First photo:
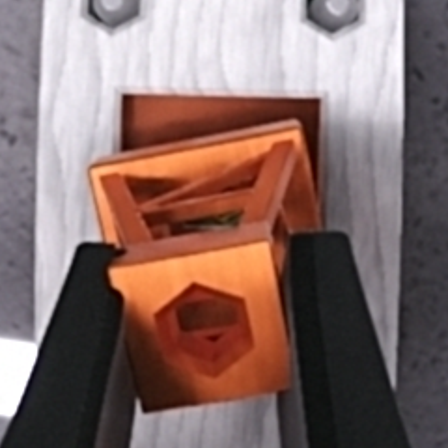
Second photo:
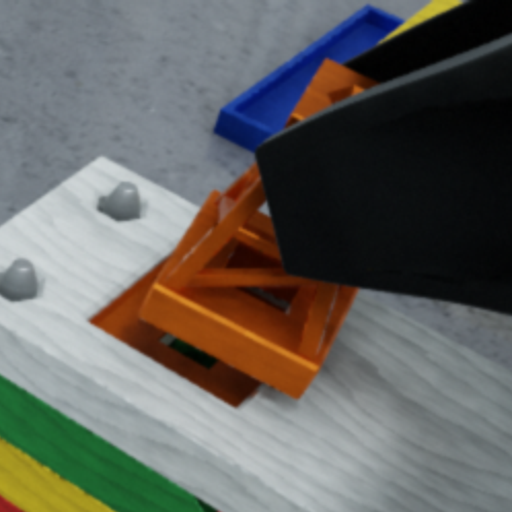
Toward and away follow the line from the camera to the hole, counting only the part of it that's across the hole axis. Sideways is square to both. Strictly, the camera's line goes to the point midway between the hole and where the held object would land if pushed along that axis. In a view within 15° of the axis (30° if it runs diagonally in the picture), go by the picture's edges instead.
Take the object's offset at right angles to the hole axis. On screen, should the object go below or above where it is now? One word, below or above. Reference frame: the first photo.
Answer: above

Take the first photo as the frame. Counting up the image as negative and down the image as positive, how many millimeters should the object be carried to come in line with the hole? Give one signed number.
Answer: -5.7 mm

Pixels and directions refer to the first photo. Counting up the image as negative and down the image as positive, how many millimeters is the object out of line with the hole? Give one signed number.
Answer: +5.7 mm

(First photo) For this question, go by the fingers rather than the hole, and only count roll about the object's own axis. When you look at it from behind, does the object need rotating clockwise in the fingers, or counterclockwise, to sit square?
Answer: clockwise

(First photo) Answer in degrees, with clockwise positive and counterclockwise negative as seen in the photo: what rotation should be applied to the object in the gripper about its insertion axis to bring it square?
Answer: +12.0°

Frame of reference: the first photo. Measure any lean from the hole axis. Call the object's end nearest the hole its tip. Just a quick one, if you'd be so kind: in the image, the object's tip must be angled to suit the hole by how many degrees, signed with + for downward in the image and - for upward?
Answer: +7.7°

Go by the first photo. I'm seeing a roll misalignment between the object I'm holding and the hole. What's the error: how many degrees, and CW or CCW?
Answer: 12.5° CCW

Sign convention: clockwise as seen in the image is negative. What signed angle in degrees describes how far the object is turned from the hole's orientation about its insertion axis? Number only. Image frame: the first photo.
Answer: 12.5

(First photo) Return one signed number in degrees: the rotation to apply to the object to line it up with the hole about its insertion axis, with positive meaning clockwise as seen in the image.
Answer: 12.5
